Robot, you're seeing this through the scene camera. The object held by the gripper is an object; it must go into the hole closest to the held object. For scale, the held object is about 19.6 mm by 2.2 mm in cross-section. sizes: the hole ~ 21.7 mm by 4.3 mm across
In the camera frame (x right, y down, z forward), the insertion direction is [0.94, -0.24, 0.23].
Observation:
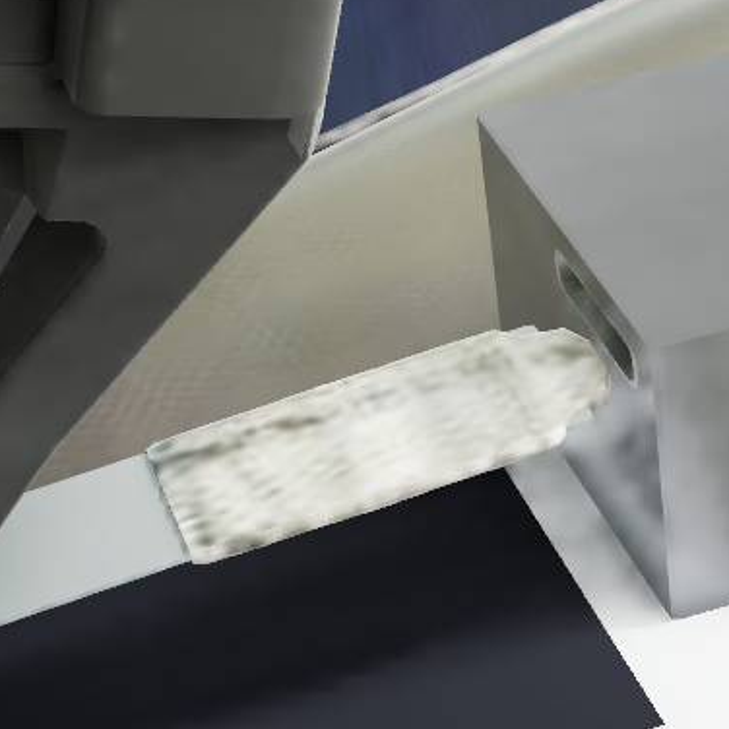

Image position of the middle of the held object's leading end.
(599, 361)
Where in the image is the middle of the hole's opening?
(595, 317)
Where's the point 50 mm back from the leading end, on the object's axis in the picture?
(105, 527)
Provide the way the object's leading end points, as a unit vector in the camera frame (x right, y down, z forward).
[0.93, -0.31, 0.19]
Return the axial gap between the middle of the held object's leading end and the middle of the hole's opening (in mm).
2.6 mm
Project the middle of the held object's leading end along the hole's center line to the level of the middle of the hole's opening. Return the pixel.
(623, 355)
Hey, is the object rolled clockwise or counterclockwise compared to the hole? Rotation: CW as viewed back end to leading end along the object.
Clockwise
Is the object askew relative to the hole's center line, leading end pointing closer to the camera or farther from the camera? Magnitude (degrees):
Closer, 2°
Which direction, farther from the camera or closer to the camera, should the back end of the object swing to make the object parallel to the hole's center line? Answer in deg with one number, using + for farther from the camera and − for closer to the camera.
-2
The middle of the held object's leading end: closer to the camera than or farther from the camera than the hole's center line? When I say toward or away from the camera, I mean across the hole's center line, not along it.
Closer
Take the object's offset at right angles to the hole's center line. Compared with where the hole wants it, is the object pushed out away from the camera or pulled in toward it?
Pulled in
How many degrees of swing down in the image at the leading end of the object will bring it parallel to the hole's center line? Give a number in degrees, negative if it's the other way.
4
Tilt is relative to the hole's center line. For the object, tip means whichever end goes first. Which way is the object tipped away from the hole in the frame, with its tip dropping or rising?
rising
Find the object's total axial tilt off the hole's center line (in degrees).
4°
